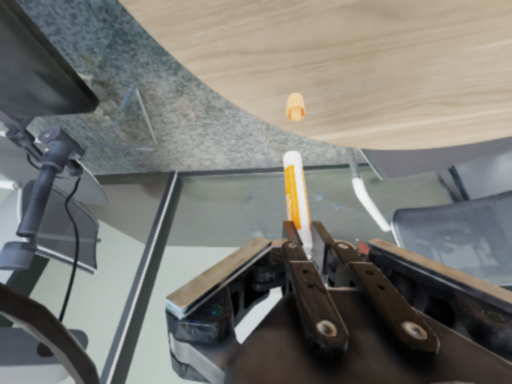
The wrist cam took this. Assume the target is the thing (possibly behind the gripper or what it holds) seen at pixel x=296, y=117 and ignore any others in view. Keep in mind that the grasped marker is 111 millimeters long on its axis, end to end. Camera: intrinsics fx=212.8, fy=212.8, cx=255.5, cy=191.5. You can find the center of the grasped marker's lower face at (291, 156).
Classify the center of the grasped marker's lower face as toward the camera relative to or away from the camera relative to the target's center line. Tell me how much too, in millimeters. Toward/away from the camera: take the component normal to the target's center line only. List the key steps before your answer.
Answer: Leading end at (291, 156), target at (296, 117)
Gap along the axis ≈ 33.8 mm
Pushed straight on, it lands at (291, 132)
Its miss has a component of 14.5 px away from the camera
Scale that way ≈ 0.77 px/mm
Offset = 14.5 / 0.77 = 18.8 mm
So: 18.8 mm away
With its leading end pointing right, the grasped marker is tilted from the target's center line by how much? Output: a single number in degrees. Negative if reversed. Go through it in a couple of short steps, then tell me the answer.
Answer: Leading end at (291, 156)
50 mm back along its center line: (296, 200)
If it were straight, that would be at (293, 201)
The difference has a component of 3.7 px right
At about 1.18 px/mm, that's 3.7 / 1.18 = 3.1 mm
Its tail end leans asin(3.1 / 50) = 4° that way, so its leading end points left
So: -4
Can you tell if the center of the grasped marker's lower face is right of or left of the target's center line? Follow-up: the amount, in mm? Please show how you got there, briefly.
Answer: Leading end at (291, 156), target at (296, 117)
Gap along the axis ≈ 33.8 mm
Pushed straight on, it lands at (291, 132)
Its miss has a component of 5.4 px left
Scale that way ≈ 0.99 px/mm
Offset = 5.4 / 0.99 = 5.5 mm
So: 5.5 mm left
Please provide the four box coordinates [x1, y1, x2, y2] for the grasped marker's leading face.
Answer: [283, 150, 300, 162]
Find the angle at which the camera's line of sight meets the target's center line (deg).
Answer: 39
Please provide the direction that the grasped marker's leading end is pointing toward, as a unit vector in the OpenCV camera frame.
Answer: [0.01, -0.84, 0.54]
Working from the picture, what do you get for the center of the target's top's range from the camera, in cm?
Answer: 22.6 cm
